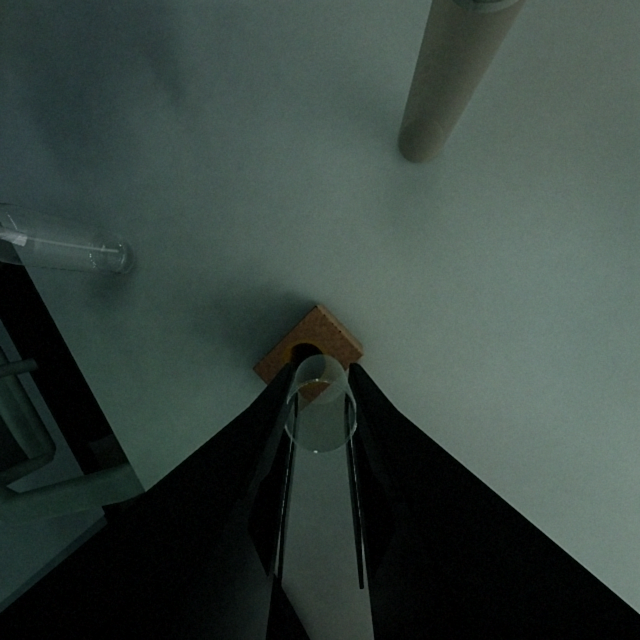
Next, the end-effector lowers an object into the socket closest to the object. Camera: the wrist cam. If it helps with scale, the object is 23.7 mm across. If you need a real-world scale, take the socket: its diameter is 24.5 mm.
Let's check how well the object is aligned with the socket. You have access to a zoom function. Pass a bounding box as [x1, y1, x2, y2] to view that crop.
[250, 310, 380, 440]
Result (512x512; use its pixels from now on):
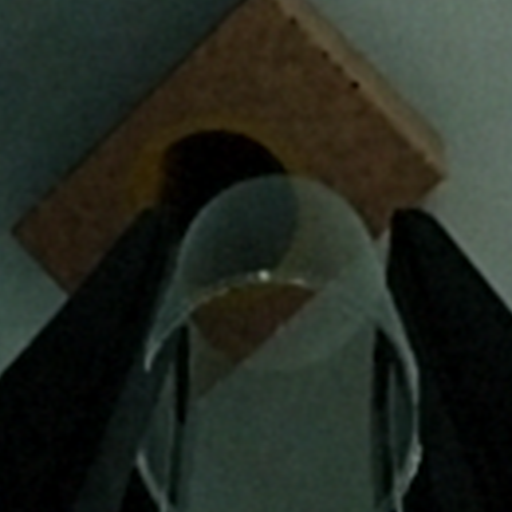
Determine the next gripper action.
Swing the object's tail end 8.5° left and 3.1° toward the bottom of the picture, pivoting on its leading end. Move the object 13.2 mm left. Then push it straight in.
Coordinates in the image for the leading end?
(277, 272)
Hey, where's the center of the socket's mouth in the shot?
(217, 211)
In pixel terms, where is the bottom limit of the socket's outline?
(218, 290)
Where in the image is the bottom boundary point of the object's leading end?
(277, 370)
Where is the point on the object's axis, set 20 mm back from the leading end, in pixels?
(276, 329)
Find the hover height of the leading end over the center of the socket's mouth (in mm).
26.8
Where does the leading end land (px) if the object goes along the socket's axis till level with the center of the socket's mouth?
(304, 213)
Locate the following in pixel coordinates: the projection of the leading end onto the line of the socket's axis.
(171, 268)
